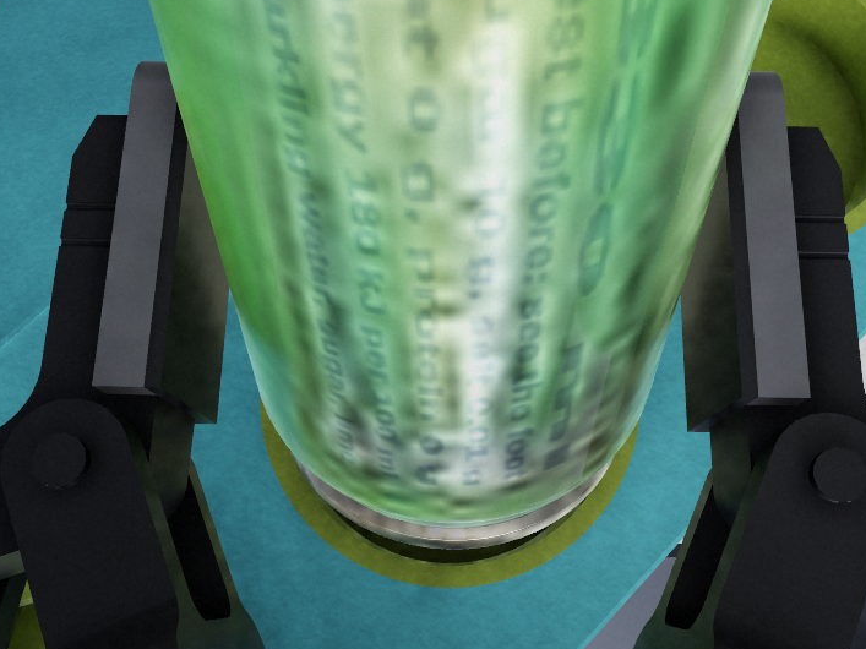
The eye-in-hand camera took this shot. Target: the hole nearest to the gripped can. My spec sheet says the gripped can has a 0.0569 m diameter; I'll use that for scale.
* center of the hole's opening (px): [450, 389]
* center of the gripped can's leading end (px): [453, 390]
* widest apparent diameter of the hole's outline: 340 px
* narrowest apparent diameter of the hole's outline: 335 px
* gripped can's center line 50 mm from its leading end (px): [457, 144]
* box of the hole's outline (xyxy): [280, 228, 620, 565]
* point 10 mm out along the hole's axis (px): [451, 380]
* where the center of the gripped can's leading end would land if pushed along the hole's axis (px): [452, 403]
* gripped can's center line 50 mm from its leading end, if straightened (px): [460, 313]

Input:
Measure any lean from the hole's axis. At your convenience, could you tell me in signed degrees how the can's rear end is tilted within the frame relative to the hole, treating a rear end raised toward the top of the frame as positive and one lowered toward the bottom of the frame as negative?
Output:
+25°

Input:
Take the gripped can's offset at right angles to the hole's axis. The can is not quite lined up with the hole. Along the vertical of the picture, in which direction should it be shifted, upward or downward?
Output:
Upward

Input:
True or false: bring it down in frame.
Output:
False
